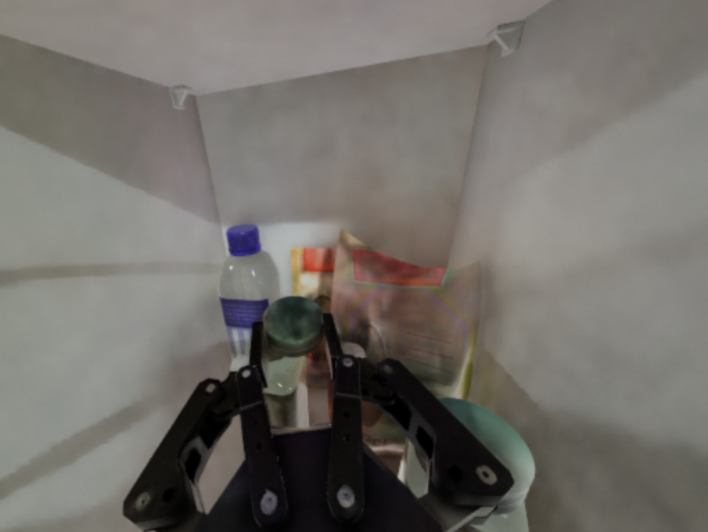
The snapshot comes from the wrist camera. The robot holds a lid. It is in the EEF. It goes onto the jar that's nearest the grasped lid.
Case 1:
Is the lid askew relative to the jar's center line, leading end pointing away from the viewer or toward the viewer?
Away

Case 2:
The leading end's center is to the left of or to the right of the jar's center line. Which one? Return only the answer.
Right

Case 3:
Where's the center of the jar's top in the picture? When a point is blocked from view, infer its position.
(269, 344)

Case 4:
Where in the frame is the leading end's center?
(293, 331)

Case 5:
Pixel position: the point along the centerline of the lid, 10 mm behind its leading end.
(292, 322)

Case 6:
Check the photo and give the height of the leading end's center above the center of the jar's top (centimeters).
1.0 cm

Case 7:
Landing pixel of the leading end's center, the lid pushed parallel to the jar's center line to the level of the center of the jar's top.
(294, 342)

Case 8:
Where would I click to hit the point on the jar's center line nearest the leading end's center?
(268, 333)
